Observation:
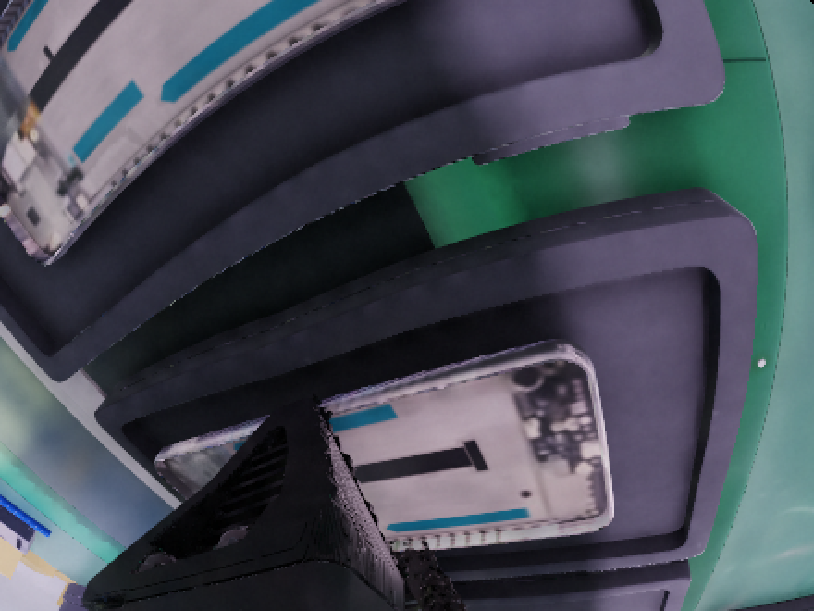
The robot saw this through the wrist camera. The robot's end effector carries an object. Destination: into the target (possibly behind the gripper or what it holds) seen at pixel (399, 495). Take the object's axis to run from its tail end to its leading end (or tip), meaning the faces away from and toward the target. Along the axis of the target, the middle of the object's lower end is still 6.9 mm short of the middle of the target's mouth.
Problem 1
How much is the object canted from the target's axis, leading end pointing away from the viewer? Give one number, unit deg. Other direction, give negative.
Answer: 1
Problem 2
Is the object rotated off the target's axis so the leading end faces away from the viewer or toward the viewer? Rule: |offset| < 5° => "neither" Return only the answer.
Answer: neither
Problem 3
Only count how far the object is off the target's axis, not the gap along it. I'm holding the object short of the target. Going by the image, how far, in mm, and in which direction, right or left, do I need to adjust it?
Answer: 16 mm, right
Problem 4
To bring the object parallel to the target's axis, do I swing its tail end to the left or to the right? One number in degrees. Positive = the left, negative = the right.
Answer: -1
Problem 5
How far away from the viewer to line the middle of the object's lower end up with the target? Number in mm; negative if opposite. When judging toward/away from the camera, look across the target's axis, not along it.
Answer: 14
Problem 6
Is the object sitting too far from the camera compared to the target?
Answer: No
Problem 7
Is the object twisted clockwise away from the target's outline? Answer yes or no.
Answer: No
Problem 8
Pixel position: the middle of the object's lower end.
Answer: [359, 480]
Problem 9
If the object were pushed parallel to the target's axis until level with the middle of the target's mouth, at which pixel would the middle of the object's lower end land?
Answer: [364, 465]
